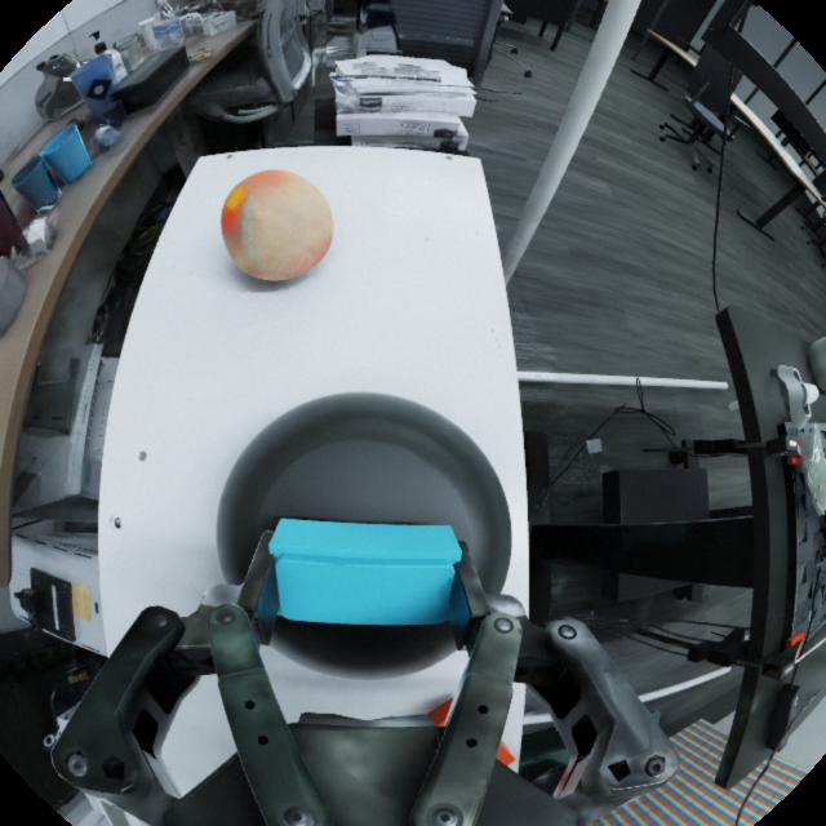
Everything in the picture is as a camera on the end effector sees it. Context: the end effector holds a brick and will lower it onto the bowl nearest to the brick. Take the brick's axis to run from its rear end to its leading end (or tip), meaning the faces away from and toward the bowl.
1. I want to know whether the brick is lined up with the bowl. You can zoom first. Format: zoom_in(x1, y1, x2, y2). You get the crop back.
zoom_in(150, 230, 590, 670)
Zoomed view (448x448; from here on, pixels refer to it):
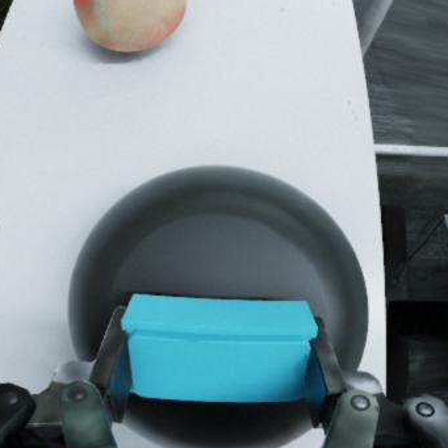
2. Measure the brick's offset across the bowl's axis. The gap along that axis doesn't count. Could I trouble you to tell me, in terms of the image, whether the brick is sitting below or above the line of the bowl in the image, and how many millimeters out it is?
Below, 4.0 mm
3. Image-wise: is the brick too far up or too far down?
Too far down
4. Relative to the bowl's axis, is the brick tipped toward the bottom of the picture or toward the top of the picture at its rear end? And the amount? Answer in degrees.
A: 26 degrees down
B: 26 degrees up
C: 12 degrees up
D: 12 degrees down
A
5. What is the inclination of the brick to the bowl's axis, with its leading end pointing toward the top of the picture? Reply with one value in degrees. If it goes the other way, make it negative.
26
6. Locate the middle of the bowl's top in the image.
(217, 322)
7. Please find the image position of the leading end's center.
(218, 335)
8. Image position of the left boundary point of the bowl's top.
(97, 315)
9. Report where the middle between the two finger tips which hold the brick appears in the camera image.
(219, 325)
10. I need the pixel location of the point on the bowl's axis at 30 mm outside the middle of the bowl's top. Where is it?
(217, 331)
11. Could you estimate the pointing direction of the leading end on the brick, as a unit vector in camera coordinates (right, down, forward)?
[-0.11, -0.19, 0.98]
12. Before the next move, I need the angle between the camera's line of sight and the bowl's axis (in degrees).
6
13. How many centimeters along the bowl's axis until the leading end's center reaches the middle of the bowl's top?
Hard to tell when looking along the axis: roughly 0.00 to 1.60 cm. A look from the side would settle it.
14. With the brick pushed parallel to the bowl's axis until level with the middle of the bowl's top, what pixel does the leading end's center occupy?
(218, 332)
